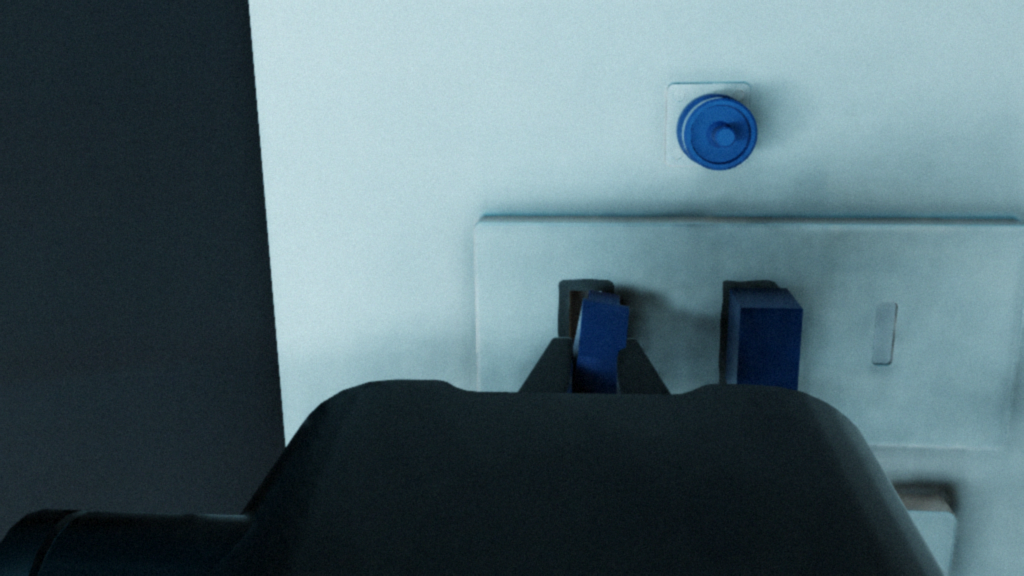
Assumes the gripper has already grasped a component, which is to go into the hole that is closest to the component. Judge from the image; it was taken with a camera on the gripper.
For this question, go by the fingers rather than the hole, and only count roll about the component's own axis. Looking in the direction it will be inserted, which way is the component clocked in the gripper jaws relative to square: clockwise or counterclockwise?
Clockwise
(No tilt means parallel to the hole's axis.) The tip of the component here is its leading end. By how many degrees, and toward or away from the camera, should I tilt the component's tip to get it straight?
5.5 degrees, away from the camera.
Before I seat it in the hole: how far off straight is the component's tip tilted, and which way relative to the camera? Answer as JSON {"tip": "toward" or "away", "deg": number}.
{"tip": "toward", "deg": 5.5}
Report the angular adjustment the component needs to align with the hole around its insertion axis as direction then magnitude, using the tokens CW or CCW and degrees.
CCW 10.6
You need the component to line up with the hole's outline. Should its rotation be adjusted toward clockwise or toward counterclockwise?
It should be adjusted toward counterclockwise.
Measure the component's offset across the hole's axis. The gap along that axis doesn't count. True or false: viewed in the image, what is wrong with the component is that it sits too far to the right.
True
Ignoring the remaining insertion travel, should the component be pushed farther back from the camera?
Yes.
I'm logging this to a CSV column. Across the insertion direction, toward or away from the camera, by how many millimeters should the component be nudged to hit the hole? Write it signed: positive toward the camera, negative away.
-1
